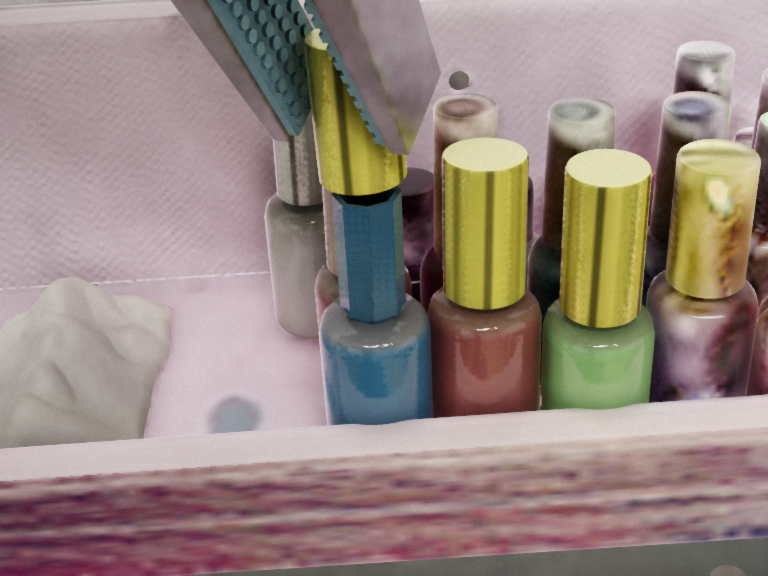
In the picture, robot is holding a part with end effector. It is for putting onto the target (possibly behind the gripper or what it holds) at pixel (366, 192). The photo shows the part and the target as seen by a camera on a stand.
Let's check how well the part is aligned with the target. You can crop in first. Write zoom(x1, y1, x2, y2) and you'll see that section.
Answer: zoom(270, 70, 430, 230)
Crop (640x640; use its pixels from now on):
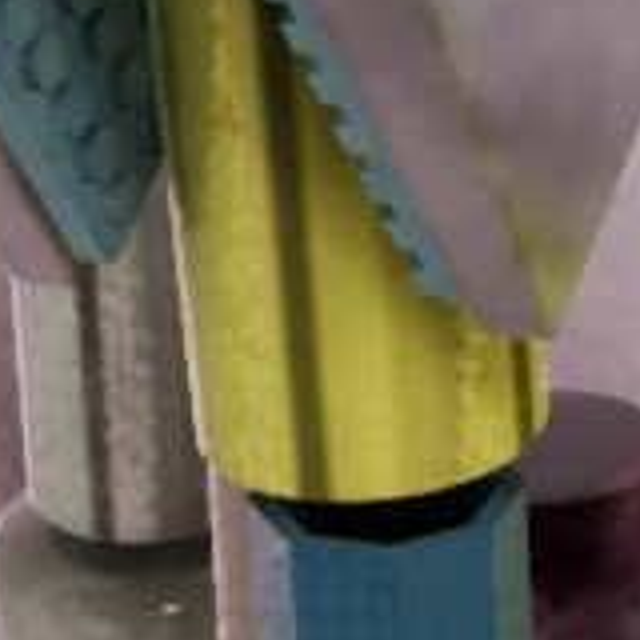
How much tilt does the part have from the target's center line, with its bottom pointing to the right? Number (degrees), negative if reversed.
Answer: 2
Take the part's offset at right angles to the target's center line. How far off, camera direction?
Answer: 4.1 mm too far from the camera.
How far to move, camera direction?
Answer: 4.1 mm toward the camera.
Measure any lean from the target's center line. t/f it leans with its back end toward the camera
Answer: false
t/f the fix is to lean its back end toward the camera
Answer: true
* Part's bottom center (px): (373, 426)
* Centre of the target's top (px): (386, 490)
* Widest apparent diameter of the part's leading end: 352 px
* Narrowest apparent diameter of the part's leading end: 149 px
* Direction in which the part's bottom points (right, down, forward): [0.08, 0.86, 0.50]
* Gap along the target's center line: 2.1 mm
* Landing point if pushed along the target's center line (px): (375, 457)
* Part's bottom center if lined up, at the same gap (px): (384, 459)
